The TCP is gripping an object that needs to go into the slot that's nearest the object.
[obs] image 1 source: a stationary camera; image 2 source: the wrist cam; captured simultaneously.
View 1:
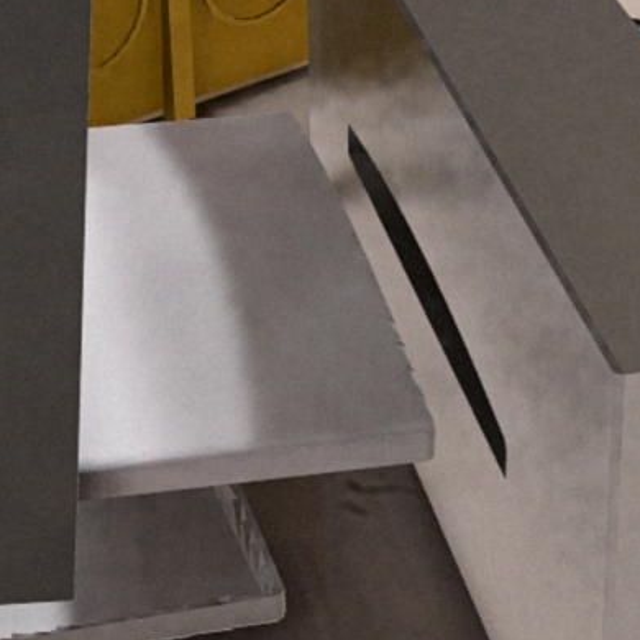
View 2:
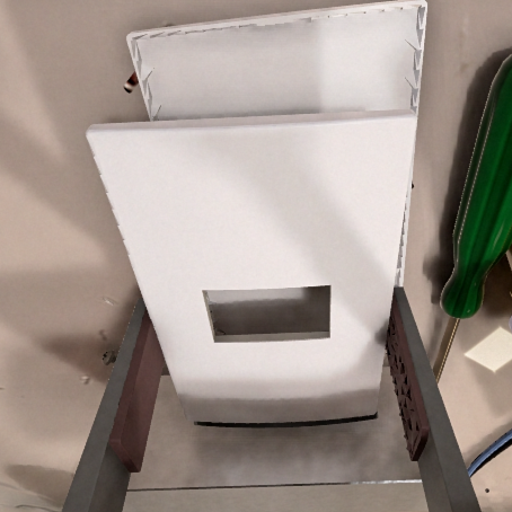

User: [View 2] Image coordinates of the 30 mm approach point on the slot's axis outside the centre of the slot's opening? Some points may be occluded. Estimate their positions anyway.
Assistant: (281, 374)

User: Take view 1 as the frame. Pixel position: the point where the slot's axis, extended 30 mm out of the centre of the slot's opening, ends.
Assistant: (168, 300)

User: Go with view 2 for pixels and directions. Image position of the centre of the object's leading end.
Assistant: (280, 417)

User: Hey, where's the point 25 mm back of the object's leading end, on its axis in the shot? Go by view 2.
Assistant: (276, 378)

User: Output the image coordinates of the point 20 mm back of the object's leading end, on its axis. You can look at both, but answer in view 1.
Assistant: (189, 272)

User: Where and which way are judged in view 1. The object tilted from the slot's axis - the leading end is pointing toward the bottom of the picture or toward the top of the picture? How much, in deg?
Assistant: Down, 0.9 degrees

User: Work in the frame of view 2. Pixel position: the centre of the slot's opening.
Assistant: (285, 420)

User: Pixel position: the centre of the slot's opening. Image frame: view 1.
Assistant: (418, 272)

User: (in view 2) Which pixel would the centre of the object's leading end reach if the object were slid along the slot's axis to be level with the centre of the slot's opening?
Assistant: (281, 427)

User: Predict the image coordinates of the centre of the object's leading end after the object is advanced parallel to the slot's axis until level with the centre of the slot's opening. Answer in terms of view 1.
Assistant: (421, 249)

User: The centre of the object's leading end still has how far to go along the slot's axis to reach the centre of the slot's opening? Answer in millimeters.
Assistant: 7.6 mm

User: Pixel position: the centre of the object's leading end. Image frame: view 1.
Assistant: (358, 256)

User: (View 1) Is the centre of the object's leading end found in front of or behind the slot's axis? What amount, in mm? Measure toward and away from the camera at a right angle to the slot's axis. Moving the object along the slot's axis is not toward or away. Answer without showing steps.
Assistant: In front, 3.3 mm

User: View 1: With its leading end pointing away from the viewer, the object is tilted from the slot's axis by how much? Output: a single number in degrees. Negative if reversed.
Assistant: 0.4

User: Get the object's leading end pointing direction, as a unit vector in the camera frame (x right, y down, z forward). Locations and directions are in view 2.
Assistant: [0.04, 0.73, 0.68]

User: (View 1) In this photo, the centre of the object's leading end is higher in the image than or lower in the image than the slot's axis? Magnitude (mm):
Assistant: Higher, 2.6 mm

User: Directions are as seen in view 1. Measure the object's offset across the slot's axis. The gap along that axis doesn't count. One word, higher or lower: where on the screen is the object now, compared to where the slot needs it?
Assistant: higher
